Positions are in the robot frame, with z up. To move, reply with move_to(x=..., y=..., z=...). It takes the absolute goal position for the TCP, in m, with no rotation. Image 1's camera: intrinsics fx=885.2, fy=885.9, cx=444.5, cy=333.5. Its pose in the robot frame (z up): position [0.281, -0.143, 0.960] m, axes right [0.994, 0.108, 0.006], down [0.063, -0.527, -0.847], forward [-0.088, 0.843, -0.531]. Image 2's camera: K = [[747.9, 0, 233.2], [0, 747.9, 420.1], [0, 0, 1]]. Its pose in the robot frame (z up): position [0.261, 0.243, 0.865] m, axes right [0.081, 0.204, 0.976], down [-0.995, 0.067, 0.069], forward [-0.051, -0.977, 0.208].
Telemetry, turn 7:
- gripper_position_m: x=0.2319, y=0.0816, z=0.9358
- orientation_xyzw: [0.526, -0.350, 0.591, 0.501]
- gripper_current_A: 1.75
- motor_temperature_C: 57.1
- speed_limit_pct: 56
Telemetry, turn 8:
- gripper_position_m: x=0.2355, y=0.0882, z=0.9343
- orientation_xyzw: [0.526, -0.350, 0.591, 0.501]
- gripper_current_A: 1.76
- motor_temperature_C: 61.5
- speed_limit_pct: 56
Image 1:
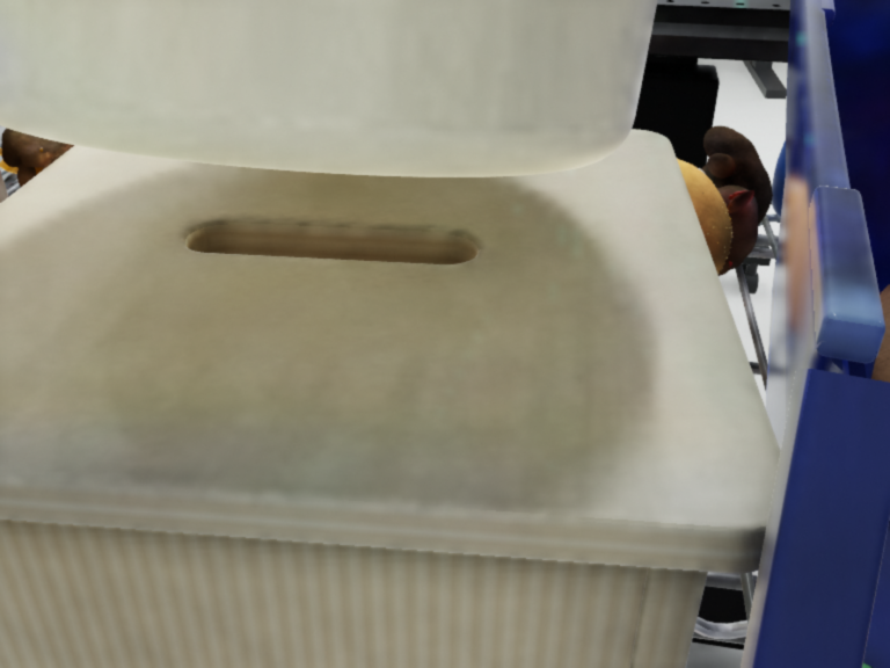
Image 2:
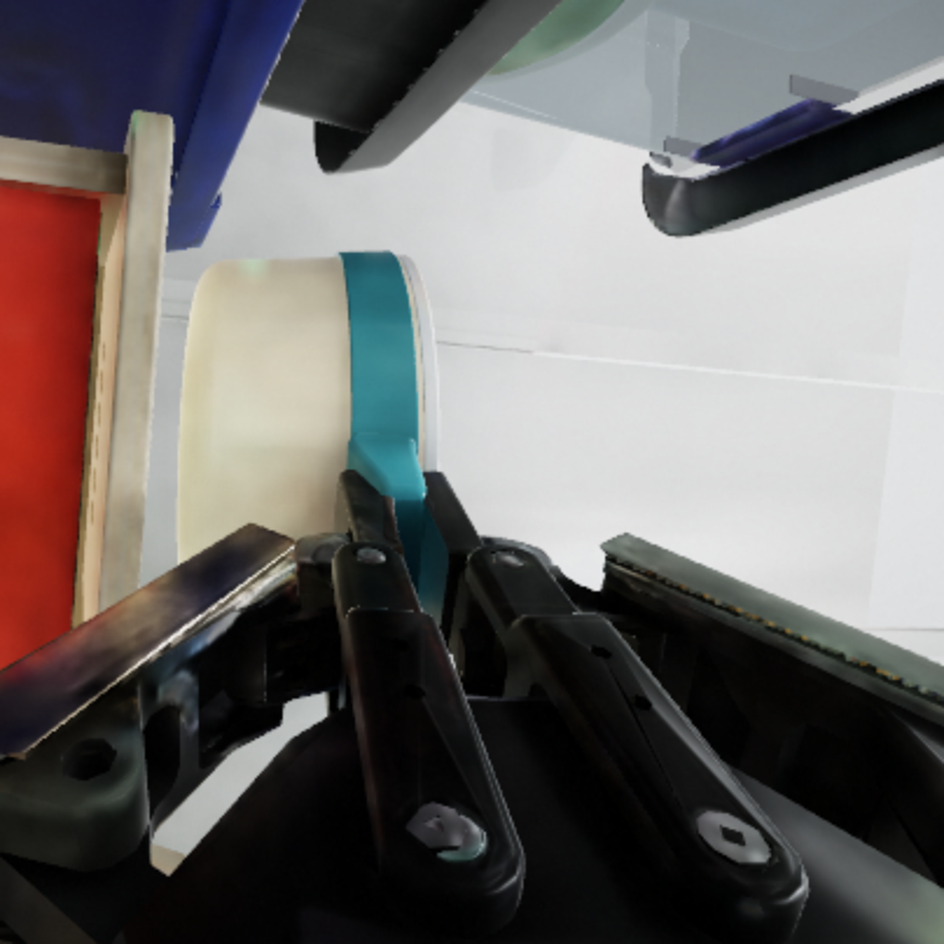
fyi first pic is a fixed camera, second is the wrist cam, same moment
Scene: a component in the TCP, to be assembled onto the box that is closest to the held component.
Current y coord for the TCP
0.0882 m
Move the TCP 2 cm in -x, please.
move_to(x=0.2155, y=0.0882, z=0.9343)
